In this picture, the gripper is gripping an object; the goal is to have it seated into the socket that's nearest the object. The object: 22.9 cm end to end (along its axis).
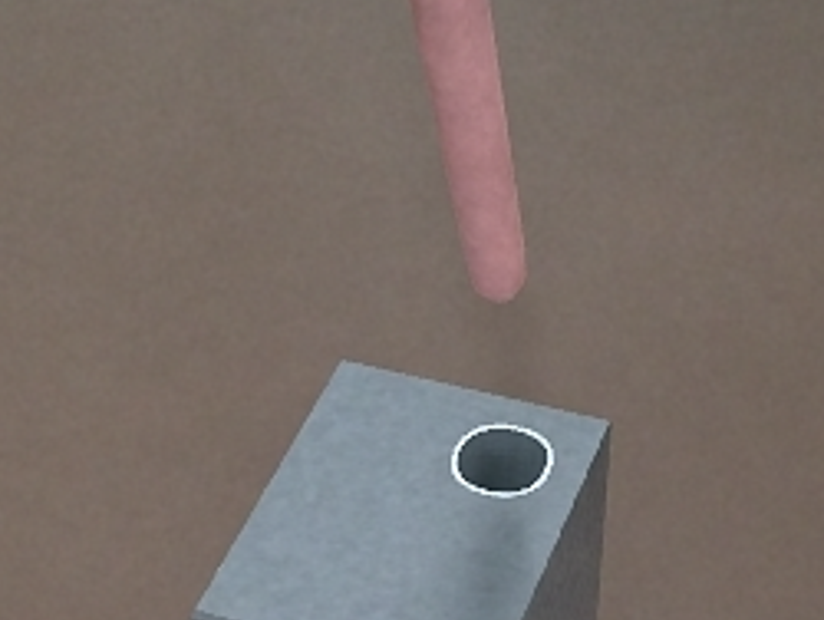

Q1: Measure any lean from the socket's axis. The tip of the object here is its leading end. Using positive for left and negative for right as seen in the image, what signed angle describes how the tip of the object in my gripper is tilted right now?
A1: -8°

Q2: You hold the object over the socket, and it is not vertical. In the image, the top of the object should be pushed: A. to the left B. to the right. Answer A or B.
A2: B

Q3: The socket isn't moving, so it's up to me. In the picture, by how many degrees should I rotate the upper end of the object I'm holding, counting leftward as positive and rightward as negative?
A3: -8°

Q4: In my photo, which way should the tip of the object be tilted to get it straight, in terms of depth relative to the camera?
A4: Toward the camera
